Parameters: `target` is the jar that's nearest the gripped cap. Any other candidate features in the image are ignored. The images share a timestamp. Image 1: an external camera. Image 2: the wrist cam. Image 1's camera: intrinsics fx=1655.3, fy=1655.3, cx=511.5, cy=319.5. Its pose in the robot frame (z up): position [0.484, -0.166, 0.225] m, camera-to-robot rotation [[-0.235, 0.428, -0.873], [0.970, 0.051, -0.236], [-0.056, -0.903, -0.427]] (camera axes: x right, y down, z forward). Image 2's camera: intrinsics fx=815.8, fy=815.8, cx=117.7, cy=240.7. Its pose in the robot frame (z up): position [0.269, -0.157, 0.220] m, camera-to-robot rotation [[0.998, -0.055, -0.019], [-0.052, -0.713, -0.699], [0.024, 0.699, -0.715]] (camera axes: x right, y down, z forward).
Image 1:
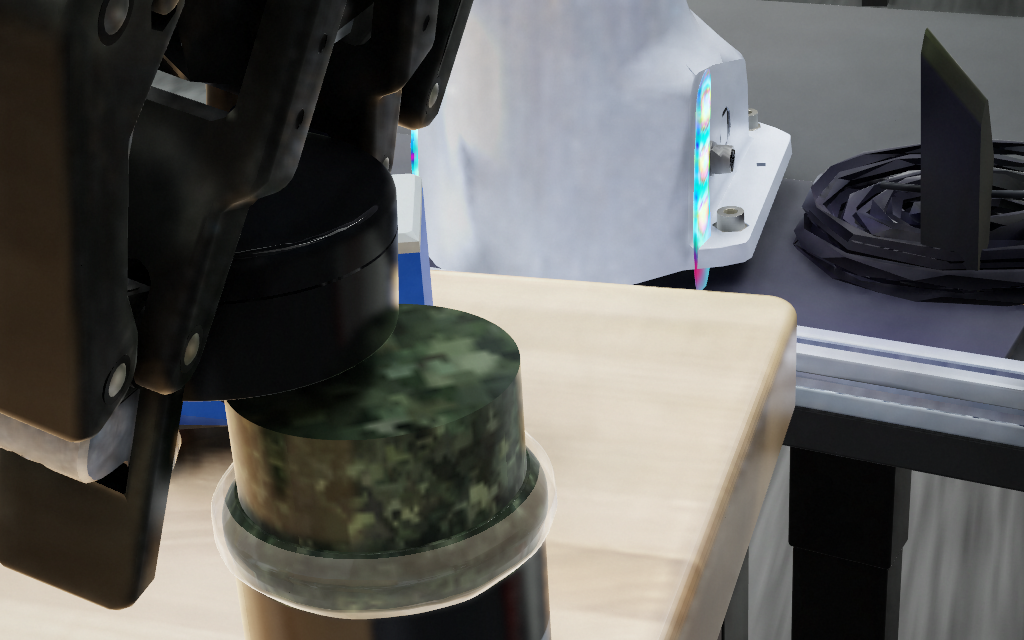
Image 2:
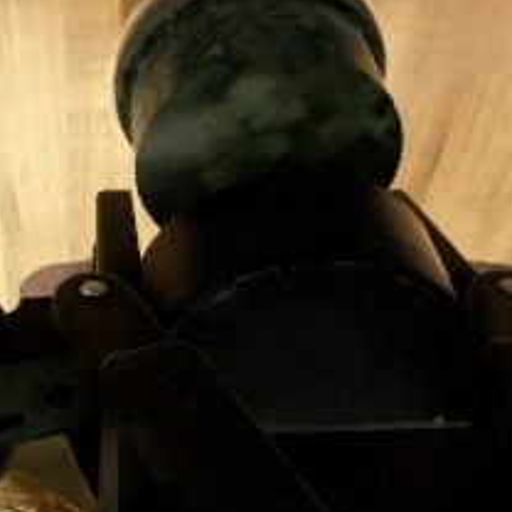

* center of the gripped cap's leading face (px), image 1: (218, 315)
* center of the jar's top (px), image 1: (371, 366)
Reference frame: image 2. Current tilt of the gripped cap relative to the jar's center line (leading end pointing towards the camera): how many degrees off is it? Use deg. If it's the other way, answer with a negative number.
-4
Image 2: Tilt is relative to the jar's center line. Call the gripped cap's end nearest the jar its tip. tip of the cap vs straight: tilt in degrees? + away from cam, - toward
+4°
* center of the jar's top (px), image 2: (267, 167)
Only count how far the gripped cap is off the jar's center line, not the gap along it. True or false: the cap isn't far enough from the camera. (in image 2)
False
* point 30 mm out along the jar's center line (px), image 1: (350, 162)
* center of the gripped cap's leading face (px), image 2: (280, 293)
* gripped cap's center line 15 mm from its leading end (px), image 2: (297, 361)
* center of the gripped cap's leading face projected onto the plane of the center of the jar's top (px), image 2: (273, 259)
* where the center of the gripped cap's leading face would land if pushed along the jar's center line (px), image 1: (225, 366)
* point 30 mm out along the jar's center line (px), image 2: (303, 314)
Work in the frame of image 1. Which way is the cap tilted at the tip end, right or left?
Left
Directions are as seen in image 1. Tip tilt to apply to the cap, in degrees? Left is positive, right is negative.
-4°
